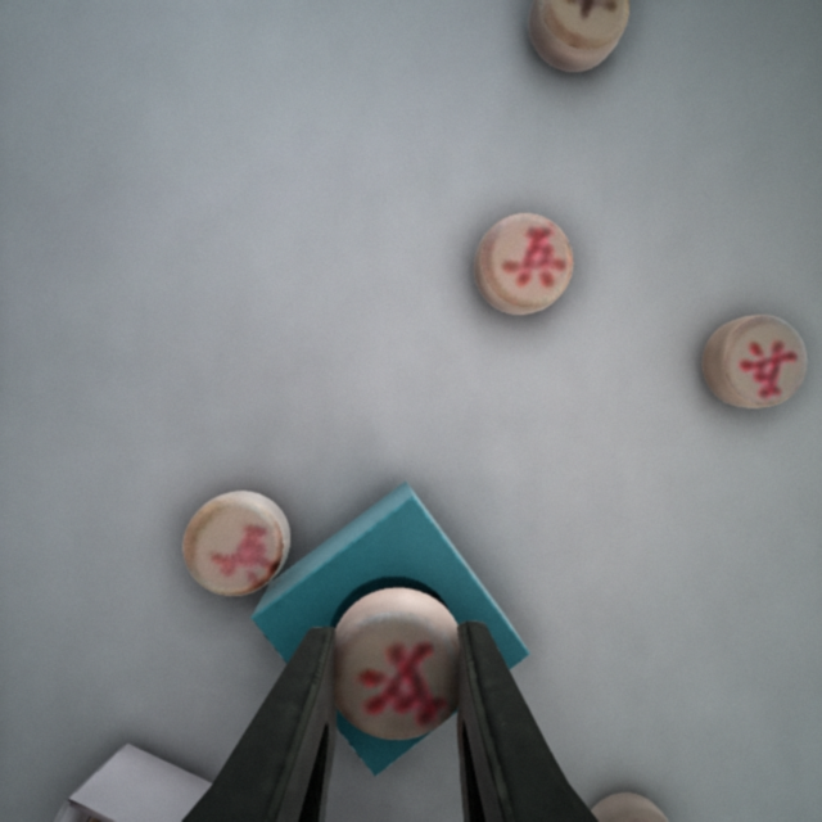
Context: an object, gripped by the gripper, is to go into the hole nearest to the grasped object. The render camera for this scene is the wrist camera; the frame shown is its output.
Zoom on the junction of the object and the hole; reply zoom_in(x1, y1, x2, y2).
zoom_in(170, 420, 500, 750)
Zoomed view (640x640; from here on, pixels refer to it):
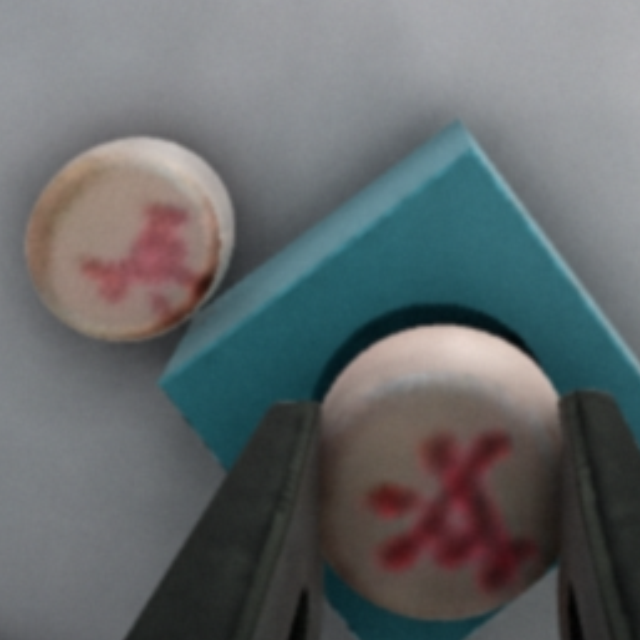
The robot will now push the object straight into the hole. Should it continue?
No. Swing the object's back end 5° right and 5° to the near side, pivoting on its leading end. Move the object 7 mm to the far side. Then push it straight in.
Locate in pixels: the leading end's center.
[442, 438]
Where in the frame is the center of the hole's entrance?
[431, 425]
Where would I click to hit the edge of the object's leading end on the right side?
[567, 427]
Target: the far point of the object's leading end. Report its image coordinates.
[455, 554]
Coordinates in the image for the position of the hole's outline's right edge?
[553, 408]
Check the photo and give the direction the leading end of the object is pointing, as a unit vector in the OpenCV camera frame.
[-0.01, -0.10, 0.99]
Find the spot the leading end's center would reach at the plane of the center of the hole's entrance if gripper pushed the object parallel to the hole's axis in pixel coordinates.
[435, 371]
